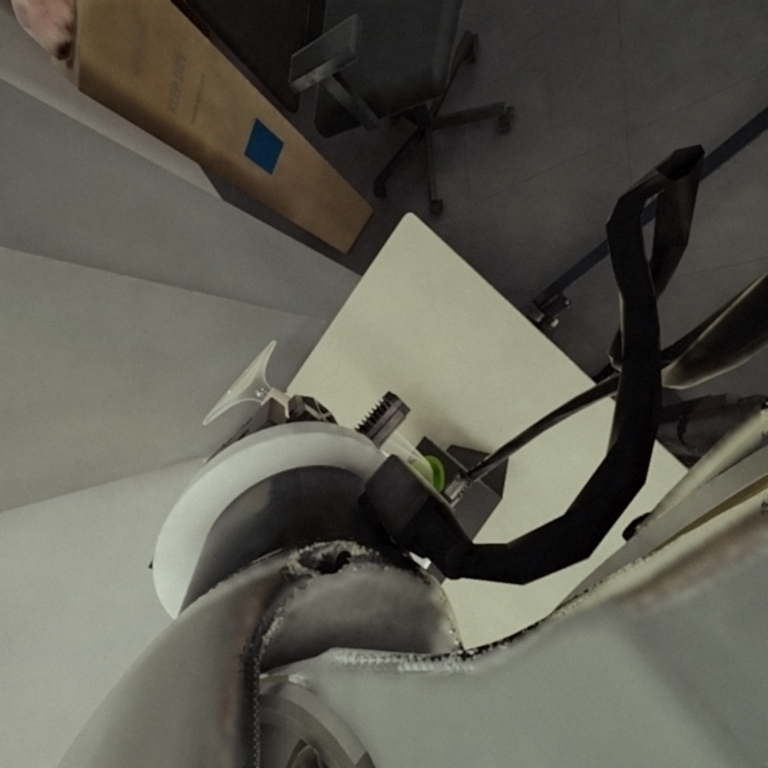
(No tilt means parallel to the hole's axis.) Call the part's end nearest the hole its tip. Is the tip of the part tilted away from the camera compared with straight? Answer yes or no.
yes
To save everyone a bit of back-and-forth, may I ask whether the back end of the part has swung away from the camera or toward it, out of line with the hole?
Toward
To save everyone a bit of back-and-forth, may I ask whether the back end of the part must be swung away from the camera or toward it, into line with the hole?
Away
